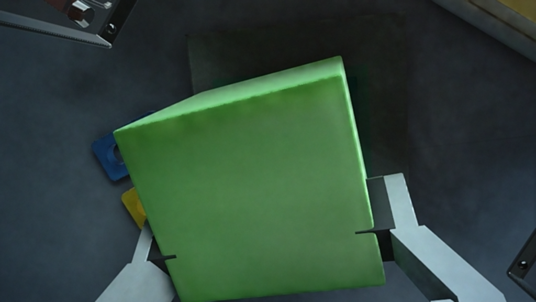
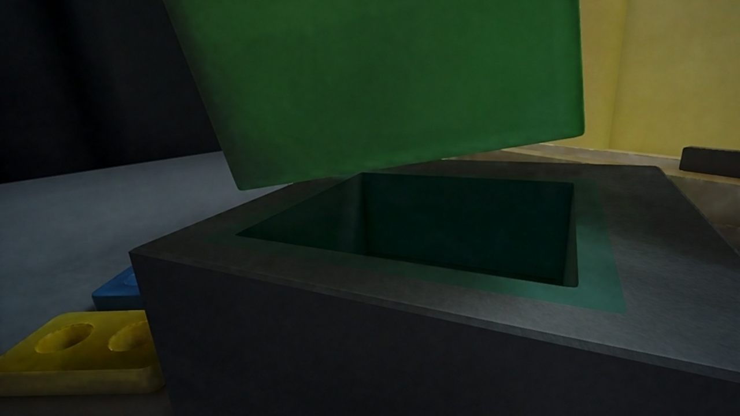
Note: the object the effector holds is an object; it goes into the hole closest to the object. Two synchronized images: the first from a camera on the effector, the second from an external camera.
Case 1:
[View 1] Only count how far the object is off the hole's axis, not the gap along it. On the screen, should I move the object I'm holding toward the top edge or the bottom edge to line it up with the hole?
bottom
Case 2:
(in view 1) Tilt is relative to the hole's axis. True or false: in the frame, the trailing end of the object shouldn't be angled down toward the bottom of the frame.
True
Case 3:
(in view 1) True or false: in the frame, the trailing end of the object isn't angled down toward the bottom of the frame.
False
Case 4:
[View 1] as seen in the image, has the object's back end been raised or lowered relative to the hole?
it's been lowered.
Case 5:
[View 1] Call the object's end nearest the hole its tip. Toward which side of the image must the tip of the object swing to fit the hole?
Left
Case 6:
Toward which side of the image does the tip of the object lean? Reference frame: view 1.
Right
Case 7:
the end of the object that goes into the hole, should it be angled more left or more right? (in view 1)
left
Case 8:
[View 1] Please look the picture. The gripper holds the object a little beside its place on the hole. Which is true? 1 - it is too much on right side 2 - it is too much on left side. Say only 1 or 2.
2
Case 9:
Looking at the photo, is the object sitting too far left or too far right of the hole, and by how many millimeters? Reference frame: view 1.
Too far left, 4 mm
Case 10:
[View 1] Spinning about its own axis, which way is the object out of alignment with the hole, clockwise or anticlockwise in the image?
It's out anticlockwise.
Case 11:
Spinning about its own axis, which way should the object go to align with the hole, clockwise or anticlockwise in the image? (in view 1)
It should go clockwise.
